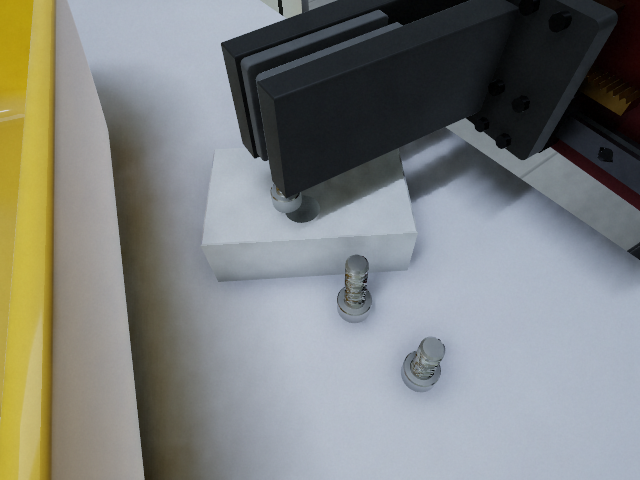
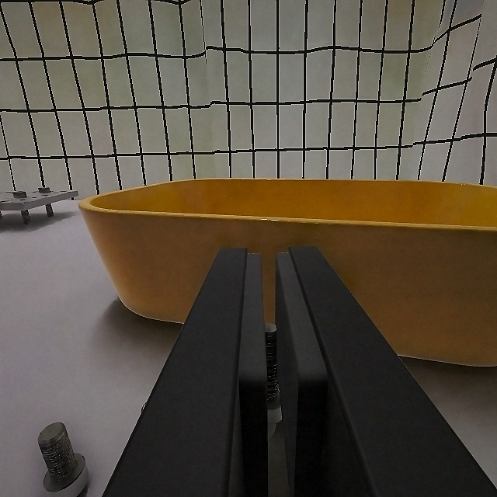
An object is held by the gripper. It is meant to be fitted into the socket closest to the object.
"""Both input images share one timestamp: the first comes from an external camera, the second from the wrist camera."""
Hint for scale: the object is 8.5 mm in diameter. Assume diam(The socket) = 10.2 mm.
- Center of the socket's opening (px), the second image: [256, 422]
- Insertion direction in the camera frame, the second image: [0.01, 0.94, 0.33]
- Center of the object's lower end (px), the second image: [269, 410]

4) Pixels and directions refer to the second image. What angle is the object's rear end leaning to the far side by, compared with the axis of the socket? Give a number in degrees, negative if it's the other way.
0
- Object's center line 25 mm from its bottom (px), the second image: [269, 331]
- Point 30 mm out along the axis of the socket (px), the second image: [256, 324]
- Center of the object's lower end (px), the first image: [287, 202]

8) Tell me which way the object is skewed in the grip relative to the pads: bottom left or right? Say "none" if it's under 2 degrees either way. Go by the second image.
none

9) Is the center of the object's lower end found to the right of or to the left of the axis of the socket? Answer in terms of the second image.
Right

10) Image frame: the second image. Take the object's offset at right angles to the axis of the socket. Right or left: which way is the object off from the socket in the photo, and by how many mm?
Right, 3.6 mm
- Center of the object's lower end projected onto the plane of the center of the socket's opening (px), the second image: [269, 413]

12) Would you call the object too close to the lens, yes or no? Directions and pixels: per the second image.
No

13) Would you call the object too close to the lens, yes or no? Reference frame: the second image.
No
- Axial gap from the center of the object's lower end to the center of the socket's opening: 1.2 mm
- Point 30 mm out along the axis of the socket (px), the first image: [293, 125]
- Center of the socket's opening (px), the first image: [302, 208]
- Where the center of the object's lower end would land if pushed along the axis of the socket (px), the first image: [287, 204]

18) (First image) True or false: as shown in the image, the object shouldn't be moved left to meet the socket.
True
